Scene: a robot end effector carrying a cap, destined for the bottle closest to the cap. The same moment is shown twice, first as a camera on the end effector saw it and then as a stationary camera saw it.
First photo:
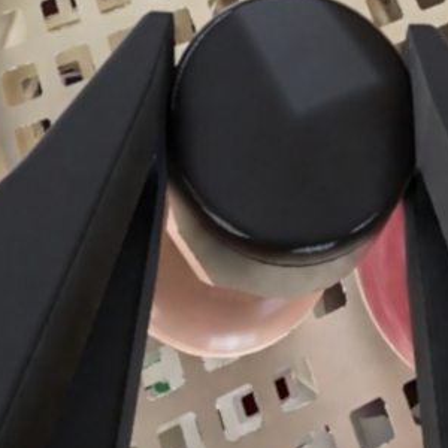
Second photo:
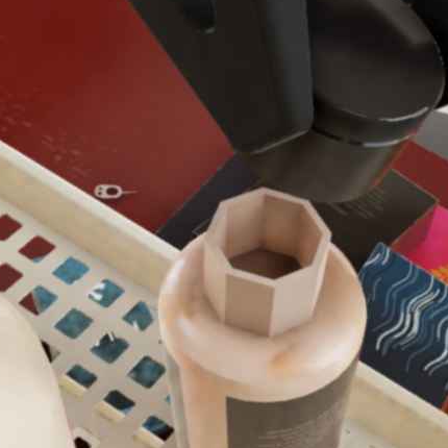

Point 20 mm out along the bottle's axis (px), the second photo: (277,154)
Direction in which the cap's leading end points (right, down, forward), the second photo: [-0.42, 0.49, 0.77]
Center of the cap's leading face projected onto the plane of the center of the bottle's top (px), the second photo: (290,246)
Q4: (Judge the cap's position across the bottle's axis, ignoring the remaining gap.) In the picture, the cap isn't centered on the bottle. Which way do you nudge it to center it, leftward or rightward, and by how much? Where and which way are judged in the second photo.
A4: Leftward, 4.0 mm
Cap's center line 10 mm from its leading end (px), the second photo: (334,81)
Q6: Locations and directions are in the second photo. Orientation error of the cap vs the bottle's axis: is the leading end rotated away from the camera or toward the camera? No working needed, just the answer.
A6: Away
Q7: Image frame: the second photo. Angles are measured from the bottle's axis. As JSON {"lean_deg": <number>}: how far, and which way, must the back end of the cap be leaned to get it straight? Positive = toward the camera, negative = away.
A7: {"lean_deg": -4}
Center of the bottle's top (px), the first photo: (252,206)
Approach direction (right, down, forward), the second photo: [-0.15, 0.60, 0.78]
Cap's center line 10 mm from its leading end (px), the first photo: (281,140)
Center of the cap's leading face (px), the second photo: (307,126)
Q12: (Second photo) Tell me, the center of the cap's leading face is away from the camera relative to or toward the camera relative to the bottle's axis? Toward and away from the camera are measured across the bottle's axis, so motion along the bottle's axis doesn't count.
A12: Toward
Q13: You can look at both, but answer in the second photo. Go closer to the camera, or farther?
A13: Farther.
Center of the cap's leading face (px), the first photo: (279,167)
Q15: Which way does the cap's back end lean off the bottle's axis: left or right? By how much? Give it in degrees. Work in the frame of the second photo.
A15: 16° right
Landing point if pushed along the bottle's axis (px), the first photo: (239,175)
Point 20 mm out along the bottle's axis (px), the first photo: (280,206)
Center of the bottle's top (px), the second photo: (268,235)
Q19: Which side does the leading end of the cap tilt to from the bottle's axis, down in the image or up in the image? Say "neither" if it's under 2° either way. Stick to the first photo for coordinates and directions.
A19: Down
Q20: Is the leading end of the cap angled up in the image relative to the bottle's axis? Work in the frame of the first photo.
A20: No
